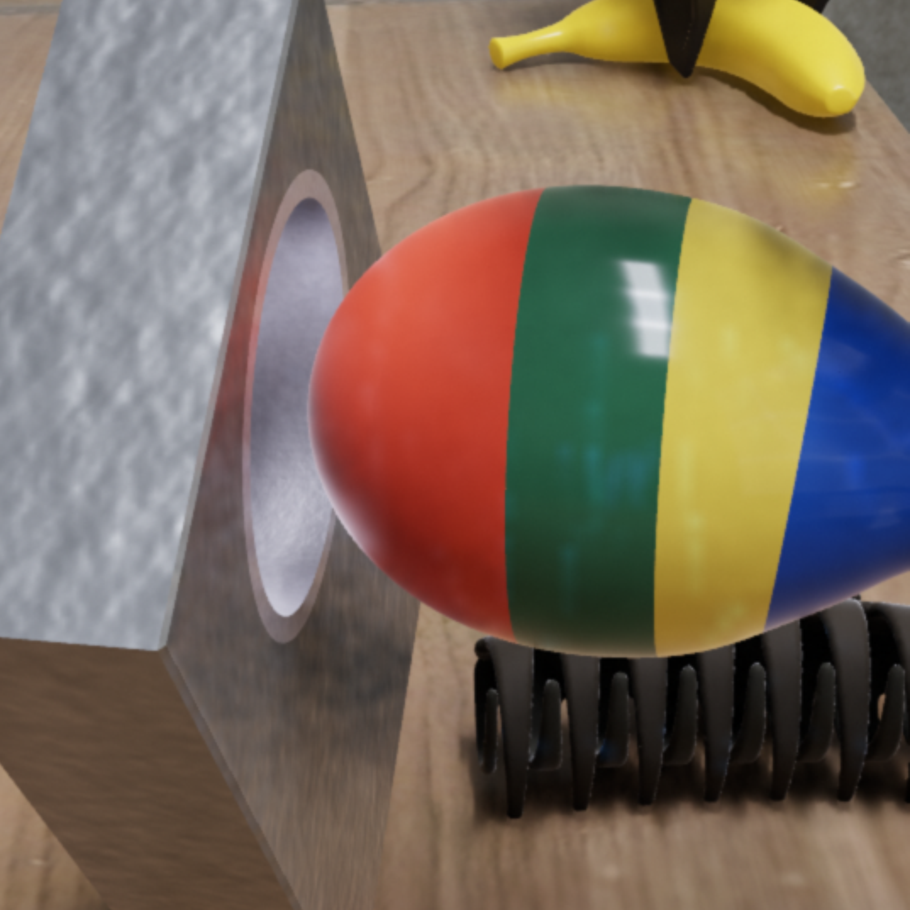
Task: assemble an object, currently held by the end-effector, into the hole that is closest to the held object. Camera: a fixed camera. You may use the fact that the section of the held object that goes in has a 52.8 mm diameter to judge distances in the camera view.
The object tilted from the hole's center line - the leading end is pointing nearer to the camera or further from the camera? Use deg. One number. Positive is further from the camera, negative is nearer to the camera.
-1

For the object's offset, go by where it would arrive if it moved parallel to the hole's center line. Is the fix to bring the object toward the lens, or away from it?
Away from the lens, 4.7 mm.

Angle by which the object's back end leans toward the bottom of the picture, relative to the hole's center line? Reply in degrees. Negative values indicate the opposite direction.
3

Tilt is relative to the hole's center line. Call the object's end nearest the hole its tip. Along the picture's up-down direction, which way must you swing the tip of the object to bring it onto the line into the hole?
Downward

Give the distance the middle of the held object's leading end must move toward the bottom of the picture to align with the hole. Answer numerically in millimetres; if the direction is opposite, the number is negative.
2.5

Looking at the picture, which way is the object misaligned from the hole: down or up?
Up

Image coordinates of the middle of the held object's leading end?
[312, 389]

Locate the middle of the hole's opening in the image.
[301, 408]

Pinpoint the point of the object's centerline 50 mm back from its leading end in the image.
[713, 436]

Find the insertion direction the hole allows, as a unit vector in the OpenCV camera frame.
[-0.97, -0.07, 0.23]

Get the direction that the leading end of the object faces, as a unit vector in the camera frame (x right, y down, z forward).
[-0.97, -0.13, 0.21]

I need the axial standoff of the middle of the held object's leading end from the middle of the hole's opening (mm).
2.3 mm

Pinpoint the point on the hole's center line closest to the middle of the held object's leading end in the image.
[318, 409]

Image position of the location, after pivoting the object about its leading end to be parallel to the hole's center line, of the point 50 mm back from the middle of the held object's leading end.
[715, 412]

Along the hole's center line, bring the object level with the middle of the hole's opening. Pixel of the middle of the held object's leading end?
[294, 388]
